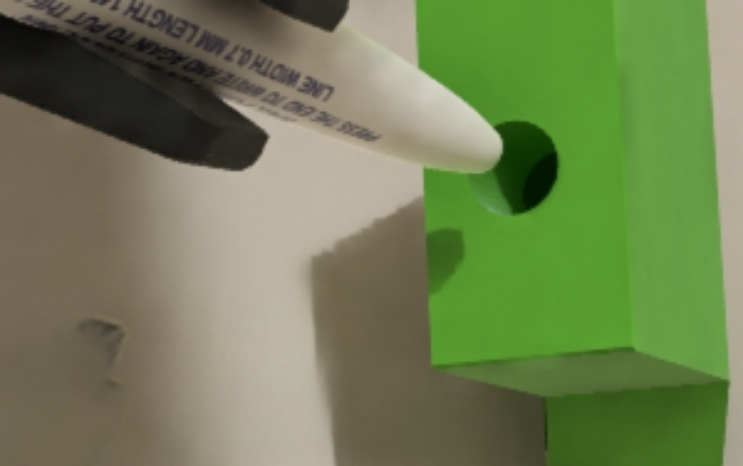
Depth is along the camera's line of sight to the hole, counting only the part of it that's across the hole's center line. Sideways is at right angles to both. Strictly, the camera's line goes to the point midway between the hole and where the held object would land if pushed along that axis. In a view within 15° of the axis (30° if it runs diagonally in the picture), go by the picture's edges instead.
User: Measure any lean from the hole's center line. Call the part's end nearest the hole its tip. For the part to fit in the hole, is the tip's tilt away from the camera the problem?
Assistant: No
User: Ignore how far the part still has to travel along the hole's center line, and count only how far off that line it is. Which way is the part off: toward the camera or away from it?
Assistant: Toward the camera, 1.8 mm.
